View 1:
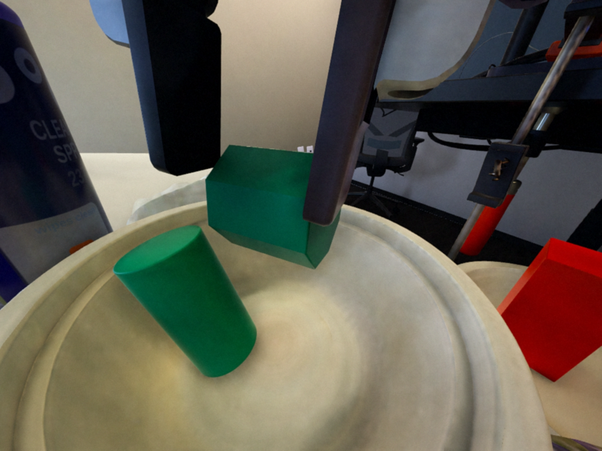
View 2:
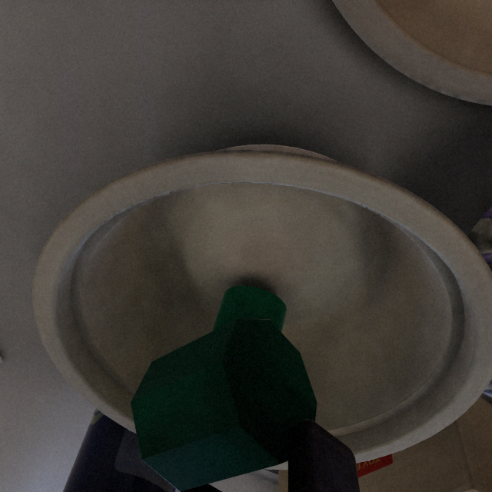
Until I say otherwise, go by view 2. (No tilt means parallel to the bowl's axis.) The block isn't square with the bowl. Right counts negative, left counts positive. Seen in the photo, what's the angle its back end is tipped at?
7°
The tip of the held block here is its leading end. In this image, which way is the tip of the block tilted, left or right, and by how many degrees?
Right, 7 degrees
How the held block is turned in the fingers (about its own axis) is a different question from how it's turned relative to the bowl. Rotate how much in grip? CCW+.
+6°
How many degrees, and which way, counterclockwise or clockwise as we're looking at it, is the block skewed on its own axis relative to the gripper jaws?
6 degrees clockwise
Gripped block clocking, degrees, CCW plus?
-6°
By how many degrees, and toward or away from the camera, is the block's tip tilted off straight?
5 degrees, away from the camera.
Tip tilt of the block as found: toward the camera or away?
As found, the tip is tilted 5° away from the camera.
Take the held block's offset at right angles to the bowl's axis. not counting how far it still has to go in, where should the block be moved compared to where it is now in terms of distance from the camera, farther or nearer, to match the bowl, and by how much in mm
farther, 3.9 mm
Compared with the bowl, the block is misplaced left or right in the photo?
Left
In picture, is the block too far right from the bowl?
No
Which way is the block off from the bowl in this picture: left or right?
left
